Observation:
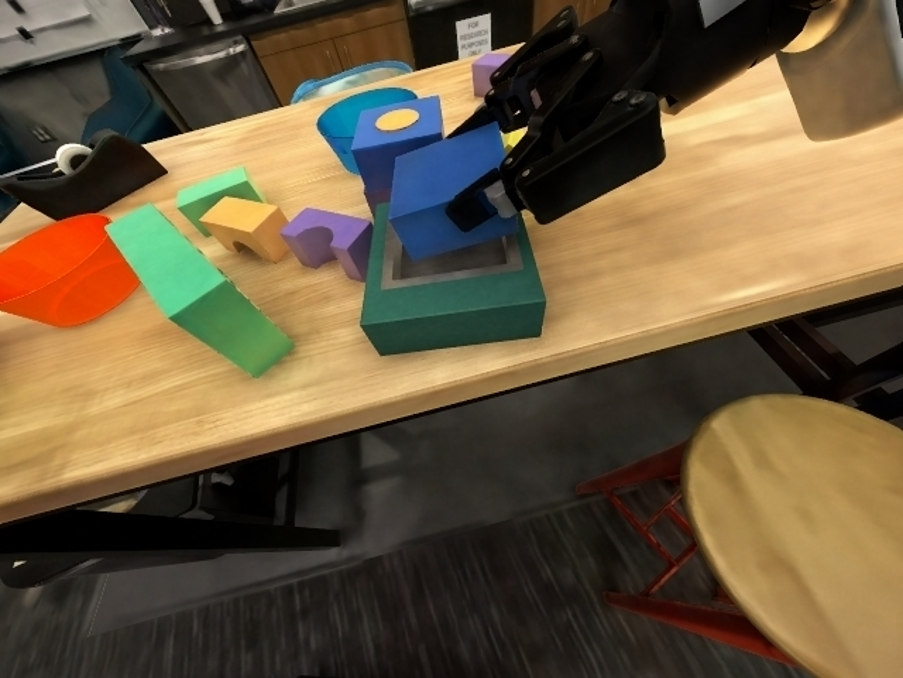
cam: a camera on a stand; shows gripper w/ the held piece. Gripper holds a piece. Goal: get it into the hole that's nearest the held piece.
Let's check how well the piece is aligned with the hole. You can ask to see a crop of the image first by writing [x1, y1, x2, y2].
[350, 120, 580, 350]
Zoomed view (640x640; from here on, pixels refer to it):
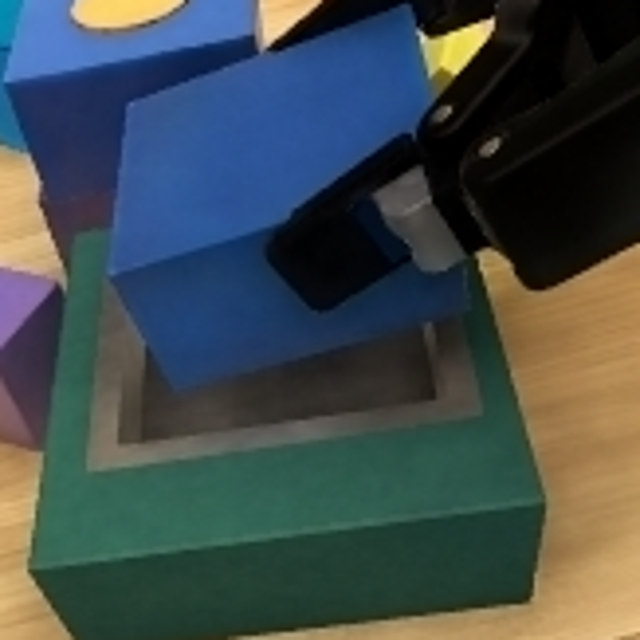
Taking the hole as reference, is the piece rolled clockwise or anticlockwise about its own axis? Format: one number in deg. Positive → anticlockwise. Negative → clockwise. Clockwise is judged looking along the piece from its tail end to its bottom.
-1.0
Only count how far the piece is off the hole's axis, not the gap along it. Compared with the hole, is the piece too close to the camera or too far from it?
Too far
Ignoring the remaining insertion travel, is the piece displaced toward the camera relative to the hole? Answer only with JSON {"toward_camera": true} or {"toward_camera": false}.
{"toward_camera": false}
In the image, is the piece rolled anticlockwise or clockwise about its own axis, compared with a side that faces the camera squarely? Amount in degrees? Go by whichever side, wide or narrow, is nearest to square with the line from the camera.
8.8° clockwise
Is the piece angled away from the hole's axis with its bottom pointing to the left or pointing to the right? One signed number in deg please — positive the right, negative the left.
9.5
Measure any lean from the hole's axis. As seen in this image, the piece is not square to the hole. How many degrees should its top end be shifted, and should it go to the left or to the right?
9.5 degrees, to the right
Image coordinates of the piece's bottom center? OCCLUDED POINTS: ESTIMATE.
(308, 262)
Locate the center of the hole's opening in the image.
(272, 316)
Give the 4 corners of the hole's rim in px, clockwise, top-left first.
(130, 250), (406, 204), (449, 398), (115, 446)
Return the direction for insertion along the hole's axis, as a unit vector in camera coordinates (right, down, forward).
[0.15, 0.54, 0.83]
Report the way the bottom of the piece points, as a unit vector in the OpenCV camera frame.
[0.31, 0.51, 0.80]
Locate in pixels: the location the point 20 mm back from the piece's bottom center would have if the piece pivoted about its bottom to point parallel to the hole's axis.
(299, 192)
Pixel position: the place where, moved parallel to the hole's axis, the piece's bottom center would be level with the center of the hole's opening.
(311, 283)
